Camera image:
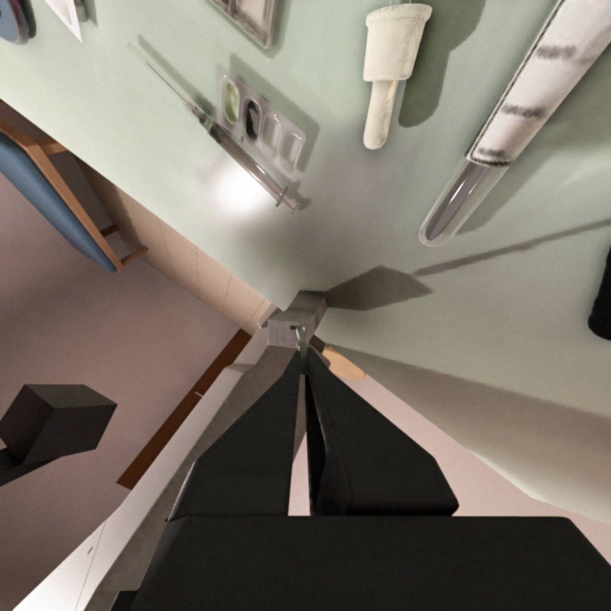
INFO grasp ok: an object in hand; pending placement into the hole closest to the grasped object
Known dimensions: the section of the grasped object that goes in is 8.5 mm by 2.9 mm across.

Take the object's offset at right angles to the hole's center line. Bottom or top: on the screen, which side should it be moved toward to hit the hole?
bottom
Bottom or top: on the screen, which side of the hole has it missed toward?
top
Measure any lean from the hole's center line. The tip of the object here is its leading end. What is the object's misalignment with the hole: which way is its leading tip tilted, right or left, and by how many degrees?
Left, 15 degrees
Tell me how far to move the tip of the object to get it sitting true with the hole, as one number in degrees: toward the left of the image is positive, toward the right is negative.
-15°
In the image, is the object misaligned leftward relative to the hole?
No
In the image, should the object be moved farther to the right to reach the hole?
No
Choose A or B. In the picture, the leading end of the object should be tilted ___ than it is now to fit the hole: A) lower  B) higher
A
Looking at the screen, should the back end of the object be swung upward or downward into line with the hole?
upward
